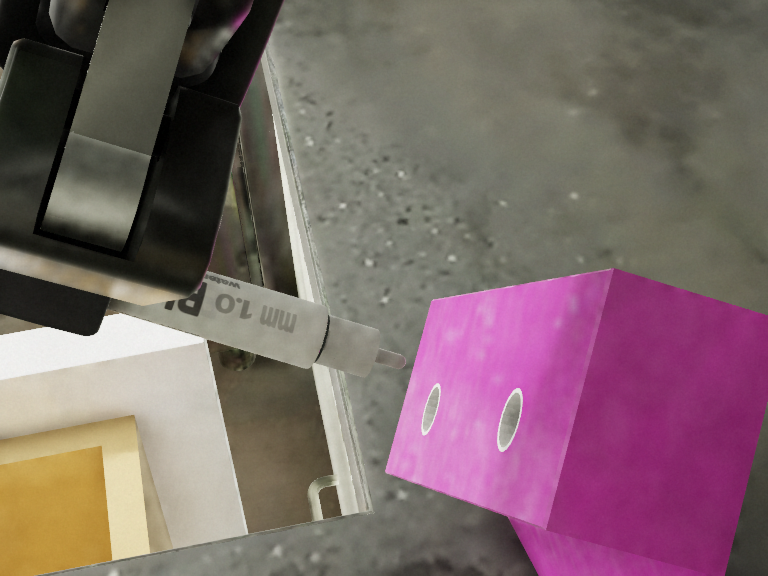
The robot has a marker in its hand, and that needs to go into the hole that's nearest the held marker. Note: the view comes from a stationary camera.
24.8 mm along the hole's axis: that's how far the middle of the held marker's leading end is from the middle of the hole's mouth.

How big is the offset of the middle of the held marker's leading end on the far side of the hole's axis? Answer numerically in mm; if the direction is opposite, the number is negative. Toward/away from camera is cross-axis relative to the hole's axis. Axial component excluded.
-8
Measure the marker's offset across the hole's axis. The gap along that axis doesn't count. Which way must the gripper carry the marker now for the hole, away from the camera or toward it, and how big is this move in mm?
Away from the camera, 8 mm.
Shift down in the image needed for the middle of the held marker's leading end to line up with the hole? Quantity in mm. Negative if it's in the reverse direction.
+5
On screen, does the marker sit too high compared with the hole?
Yes
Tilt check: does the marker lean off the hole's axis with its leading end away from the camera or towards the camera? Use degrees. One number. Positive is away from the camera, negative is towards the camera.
+4
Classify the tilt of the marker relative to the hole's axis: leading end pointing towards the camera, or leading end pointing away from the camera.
Away
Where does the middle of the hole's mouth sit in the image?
[509, 419]
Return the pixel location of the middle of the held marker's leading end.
[405, 363]
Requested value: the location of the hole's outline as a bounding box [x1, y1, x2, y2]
[499, 392, 520, 447]
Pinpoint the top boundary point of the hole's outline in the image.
[517, 392]
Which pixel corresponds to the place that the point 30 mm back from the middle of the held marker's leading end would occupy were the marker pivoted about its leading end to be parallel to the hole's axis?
[251, 319]
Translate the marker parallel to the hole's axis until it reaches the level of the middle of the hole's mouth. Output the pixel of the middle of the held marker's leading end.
[528, 399]
